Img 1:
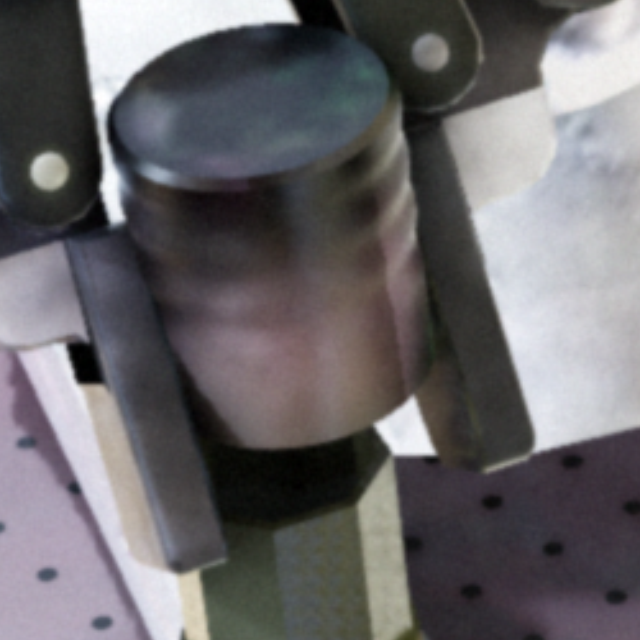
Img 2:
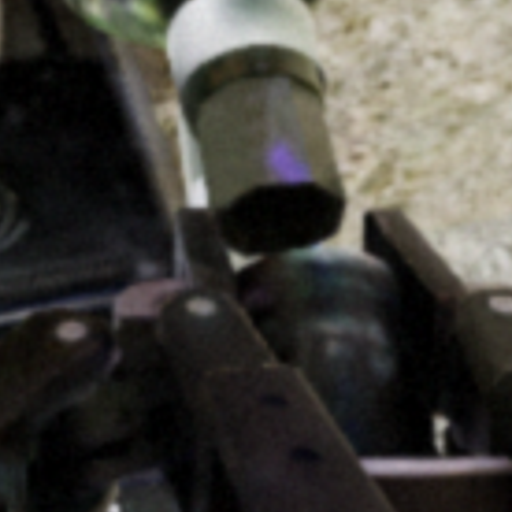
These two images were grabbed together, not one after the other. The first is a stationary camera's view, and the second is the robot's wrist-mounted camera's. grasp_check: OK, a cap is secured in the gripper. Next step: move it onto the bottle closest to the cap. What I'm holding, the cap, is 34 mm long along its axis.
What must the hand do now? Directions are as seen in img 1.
Shift the cap 3.3 mm to the left. Then push it straight on.
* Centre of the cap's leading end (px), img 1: [293, 361]
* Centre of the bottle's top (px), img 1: [275, 459]
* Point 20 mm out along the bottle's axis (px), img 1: [256, 312]
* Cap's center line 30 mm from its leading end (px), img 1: [255, 132]
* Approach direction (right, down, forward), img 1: [0.11, 0.79, 0.60]
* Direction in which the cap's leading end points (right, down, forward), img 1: [0.14, 0.78, 0.61]
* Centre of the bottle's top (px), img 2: [278, 222]
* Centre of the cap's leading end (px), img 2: [306, 295]
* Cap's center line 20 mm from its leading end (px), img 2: [326, 405]
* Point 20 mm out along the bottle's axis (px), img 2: [298, 320]
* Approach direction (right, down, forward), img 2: [-0.04, -0.74, 0.67]
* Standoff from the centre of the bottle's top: 14.0 mm
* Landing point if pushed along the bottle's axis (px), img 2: [291, 228]
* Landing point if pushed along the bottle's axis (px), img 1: [306, 463]
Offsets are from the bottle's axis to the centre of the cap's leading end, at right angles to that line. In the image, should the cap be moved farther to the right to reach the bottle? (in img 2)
No
